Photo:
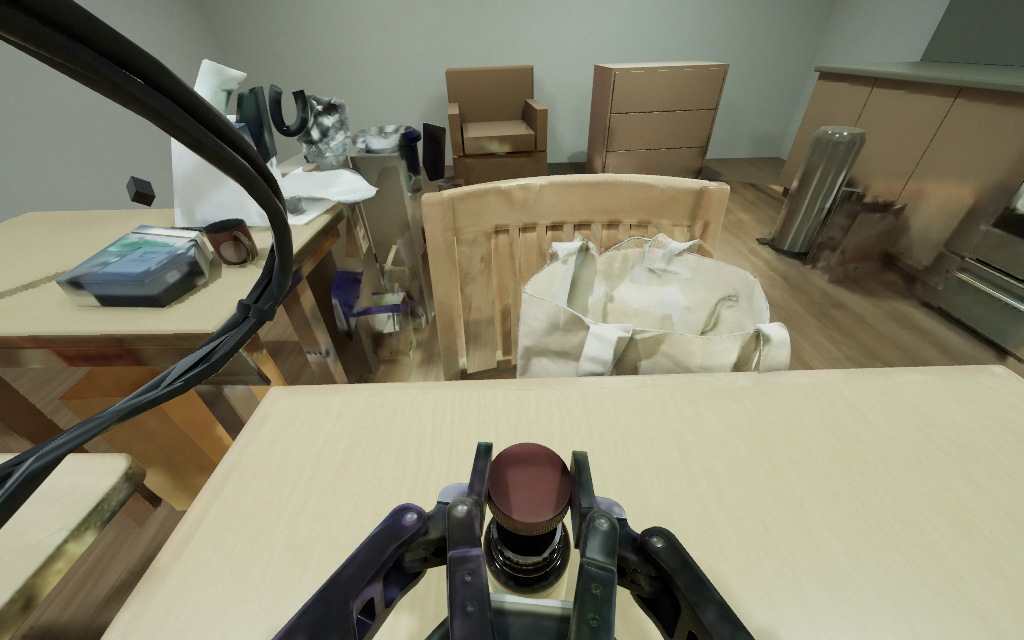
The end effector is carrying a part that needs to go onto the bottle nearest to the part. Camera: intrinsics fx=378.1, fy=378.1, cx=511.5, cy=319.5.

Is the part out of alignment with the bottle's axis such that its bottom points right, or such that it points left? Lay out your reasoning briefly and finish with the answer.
Bottom at [528, 490]
10 mm back along its center line: [529, 479]
If it were straight, that would be at [528, 479]
The difference has a component of 1.5 px right
At about 2.12 px/mm, that's 1.5 / 2.12 = 0.7 mm
Its tail end leans asin(0.7 / 10) = 4° that way, so its bottom points left
Answer: Left
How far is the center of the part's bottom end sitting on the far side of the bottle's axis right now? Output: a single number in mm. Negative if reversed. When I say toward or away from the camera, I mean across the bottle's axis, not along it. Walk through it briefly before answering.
Bottom at [528, 490], bottle at [526, 522]
Gap along the axis ≈ 17.1 mm
Pushed straight on, it lands at [528, 508]
Its miss has a component of 14.1 px away from the camera
Scale that way ≈ 1.99 px/mm
Offset = 14.1 / 1.99 = 7.1 mm
Answer: 7.1
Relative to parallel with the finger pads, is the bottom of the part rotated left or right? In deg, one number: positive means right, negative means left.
0
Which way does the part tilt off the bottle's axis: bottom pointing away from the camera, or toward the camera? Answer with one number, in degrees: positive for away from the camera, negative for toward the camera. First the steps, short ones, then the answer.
If it were straight, the part would be seen about 29° from end-on
It's seen about 28° from end-on
Its tail end leans 29 - 28 = 1° toward the camera, so its bottom points away from the camera
Answer: 1
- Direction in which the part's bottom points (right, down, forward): [-0.04, 0.79, 0.61]
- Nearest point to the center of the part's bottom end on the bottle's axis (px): [526, 504]
